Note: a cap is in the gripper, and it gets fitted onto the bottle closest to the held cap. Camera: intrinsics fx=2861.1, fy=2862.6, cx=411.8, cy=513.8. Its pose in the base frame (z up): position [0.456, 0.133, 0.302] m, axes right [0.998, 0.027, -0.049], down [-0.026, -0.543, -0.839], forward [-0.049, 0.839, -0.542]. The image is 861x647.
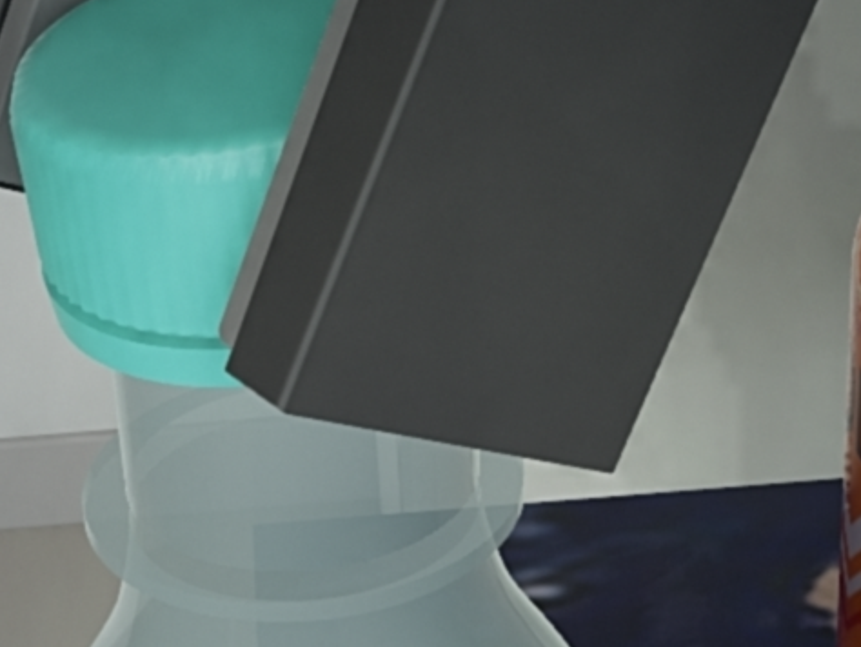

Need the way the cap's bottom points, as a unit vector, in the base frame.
[0.10, 0.04, -0.99]
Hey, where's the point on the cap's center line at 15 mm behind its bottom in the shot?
(248, 60)
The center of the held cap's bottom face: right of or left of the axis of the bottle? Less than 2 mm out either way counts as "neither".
neither
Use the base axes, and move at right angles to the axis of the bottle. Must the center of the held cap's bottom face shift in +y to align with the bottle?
no
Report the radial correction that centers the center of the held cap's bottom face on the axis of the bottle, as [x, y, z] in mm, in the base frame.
[-0.2, -0.8, 0.0]
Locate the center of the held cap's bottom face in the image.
(289, 255)
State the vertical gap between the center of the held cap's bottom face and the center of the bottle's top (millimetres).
17 mm
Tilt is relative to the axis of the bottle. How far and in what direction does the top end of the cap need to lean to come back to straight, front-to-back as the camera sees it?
2° away from the camera
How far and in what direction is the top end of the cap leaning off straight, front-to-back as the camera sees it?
2° toward the camera
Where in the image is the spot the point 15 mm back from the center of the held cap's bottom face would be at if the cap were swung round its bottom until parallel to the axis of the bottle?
(272, 54)
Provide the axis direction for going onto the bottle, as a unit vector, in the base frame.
[0.00, 0.00, -1.00]
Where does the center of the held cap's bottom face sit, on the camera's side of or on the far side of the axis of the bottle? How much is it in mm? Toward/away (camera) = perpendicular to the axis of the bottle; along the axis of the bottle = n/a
far side, 1 mm
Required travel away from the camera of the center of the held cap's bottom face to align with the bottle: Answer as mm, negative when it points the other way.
-1
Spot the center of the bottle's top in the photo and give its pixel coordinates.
(302, 472)
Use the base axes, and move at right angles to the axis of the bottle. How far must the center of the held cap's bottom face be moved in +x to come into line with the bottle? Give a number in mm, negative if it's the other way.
0
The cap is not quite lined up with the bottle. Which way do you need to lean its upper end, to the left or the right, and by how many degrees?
To the right, 6°
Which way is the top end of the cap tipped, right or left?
It's tipped left.
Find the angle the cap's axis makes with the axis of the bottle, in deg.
6 deg
